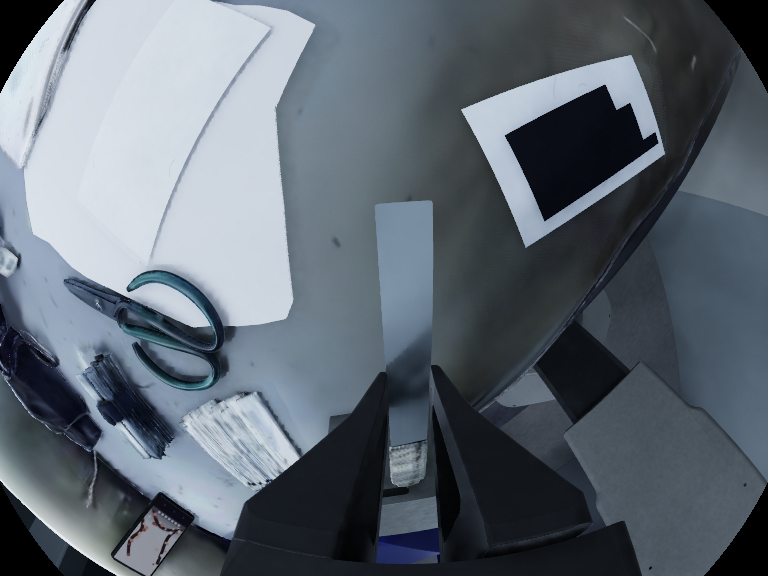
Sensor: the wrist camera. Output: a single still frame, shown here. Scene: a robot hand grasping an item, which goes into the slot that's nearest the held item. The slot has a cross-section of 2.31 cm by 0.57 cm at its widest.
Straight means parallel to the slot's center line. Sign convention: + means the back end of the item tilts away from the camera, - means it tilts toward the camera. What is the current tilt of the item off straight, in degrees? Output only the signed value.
-3

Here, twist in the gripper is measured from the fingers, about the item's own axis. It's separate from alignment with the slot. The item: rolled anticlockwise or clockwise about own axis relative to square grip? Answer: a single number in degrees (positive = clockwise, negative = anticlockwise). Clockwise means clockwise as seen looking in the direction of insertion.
-14

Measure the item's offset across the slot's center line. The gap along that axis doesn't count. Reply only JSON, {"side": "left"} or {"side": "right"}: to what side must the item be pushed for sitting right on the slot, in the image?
{"side": "left"}

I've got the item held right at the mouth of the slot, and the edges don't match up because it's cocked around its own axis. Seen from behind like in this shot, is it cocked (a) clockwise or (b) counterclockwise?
b

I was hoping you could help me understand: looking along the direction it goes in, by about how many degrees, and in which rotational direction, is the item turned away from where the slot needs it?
8° counterclockwise

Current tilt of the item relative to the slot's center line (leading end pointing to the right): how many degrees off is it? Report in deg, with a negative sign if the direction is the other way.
-9

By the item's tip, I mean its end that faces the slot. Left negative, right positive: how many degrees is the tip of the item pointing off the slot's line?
-9°

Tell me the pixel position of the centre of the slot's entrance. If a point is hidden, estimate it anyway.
[389, 492]

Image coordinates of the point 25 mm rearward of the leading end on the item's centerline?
[408, 463]

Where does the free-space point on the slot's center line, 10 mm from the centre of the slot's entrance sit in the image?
[386, 485]

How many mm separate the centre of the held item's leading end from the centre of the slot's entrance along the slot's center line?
3 mm

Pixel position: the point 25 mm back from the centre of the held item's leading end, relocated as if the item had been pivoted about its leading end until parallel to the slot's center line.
[400, 463]

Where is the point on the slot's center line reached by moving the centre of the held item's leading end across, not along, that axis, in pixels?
[388, 490]

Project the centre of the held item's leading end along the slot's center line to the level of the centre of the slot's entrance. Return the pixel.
[409, 487]
